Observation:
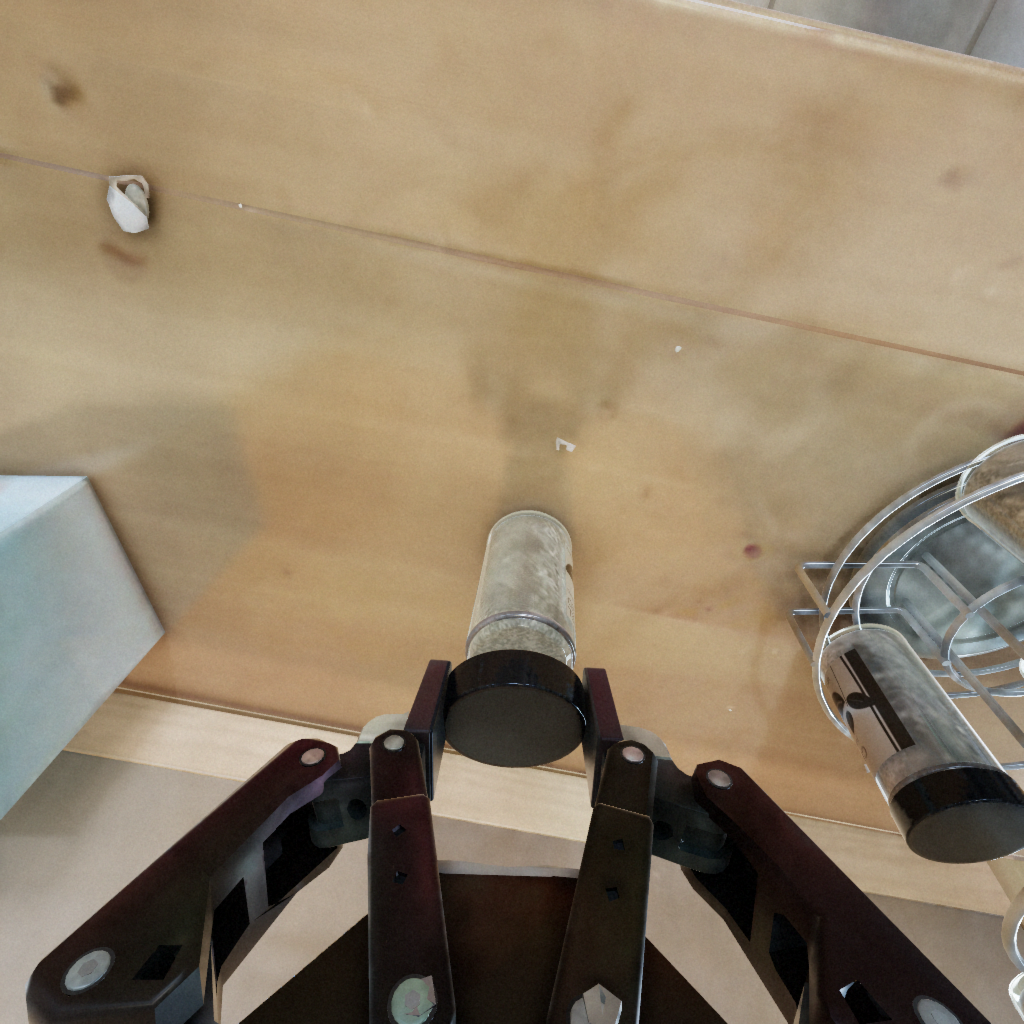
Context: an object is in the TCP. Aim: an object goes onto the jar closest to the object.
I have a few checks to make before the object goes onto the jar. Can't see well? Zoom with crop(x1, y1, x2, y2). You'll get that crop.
crop(330, 510, 630, 810)
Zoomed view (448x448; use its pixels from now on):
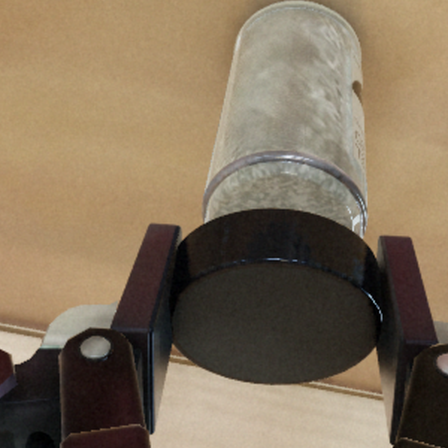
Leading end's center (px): (274, 275)
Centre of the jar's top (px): (281, 252)
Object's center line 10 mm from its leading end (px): (273, 318)
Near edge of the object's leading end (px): (280, 207)
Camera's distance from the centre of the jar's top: 20.3 cm
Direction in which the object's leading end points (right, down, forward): [0.03, -0.59, 0.81]
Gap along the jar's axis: 20 mm
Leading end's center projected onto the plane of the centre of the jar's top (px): (281, 205)
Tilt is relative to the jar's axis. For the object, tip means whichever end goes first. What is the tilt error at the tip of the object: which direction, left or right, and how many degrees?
Left, 3°
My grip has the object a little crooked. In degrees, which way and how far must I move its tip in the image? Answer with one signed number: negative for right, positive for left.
-3°
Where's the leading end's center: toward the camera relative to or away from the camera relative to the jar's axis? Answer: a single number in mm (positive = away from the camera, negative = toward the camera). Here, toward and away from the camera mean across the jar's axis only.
-16
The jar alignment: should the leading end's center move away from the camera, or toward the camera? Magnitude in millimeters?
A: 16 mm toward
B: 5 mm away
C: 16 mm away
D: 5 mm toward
C
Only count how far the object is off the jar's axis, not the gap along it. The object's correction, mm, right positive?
1 mm
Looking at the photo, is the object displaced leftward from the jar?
Yes
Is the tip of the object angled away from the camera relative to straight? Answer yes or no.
no
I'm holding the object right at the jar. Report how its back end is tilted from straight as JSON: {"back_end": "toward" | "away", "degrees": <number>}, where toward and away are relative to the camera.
{"back_end": "away", "degrees": 5}
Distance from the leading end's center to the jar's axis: 16 mm
